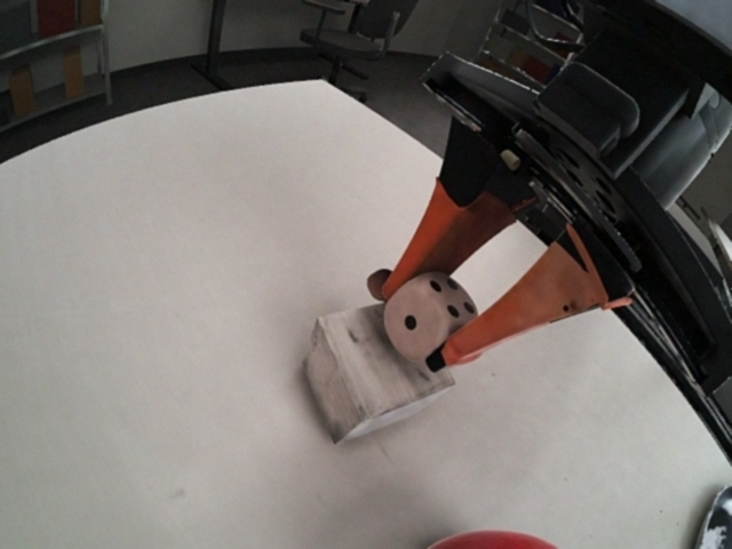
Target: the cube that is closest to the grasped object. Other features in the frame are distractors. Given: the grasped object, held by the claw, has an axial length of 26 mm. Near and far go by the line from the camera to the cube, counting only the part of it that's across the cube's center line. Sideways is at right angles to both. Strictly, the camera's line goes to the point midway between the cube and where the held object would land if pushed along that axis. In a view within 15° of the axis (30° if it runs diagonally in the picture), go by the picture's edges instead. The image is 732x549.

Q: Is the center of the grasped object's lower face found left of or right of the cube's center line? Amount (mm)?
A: Right, 3.6 mm

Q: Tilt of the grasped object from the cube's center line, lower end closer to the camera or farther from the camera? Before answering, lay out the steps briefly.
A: Lower end at [411, 336]
20 mm back along its center line: [442, 307]
If it were straight, that would be at [433, 310]
The difference has a component of 10.0 px farther from the camera
At about 1.91 px/mm, that's 10.0 / 1.91 = 5.2 mm
Its top leans asin(5.2 / 20) = 15° that way, so its lower end points closer to the camera
Answer: Closer

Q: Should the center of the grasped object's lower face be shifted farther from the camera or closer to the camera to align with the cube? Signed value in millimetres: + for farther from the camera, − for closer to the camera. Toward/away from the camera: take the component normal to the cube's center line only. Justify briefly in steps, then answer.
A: Lower end at [411, 336], cube at [388, 351]
Gap along the axis ≈ 9.3 mm
Pushed straight on, it lands at [403, 346]
Its miss has a component of 13.2 px farther from the camera
Scale that way ≈ 1.92 px/mm
Offset = 13.2 / 1.92 = 6.9 mm
Answer: -6.9

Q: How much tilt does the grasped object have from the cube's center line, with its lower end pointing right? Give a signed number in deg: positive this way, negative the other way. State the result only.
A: -6

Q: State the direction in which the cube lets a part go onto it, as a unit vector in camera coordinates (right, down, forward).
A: [-0.29, 0.61, 0.74]

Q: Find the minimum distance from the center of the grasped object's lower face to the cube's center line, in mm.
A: 7.8 mm
